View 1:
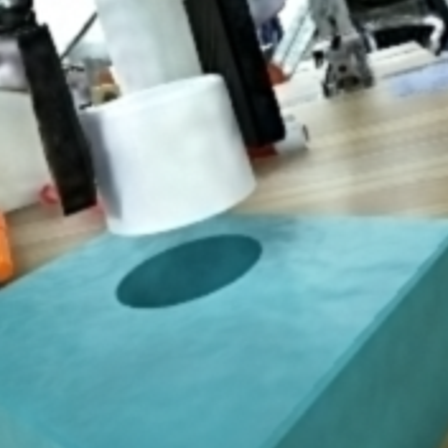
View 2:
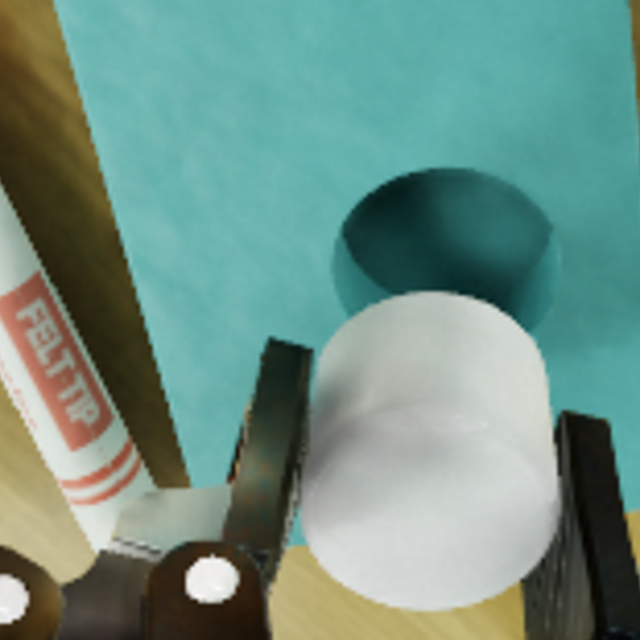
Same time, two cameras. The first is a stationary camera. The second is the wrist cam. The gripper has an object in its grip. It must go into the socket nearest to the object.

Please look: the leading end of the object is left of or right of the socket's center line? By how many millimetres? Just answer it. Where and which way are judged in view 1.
2.8 mm right
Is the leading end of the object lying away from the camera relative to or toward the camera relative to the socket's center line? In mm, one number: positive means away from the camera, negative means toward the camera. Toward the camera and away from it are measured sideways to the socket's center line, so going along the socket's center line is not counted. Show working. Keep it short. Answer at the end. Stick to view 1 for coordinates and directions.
View 1: leading end at (182, 203), socket at (188, 267)
View 2: leading end at (430, 389), socket at (446, 269)
Let g be the gap along the axis, d the offset away from view 1's camera, and s the offset to the right in view 1
s ≈ 2.8 mm
In view 1 it looks 13.0 mm out along the axis: 0.94 g + 0.34 d = 13.0
In view 2 it looks 17.6 mm out along the axis: 0.54 g - 0.74 d + 0.41 s = 17.6
Solving: g = 17.3 mm, d = -9.6 mm
Answer: -9.6
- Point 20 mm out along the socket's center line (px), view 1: (165, 187)
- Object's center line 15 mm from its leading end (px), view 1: (164, 139)
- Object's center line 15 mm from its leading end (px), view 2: (430, 460)
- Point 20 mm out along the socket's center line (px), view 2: (446, 345)
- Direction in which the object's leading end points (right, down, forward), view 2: [-0.02, -0.39, 0.92]
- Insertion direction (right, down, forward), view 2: [-0.01, -0.39, 0.92]
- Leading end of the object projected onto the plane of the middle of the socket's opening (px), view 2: (432, 320)
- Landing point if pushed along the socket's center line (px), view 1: (204, 279)
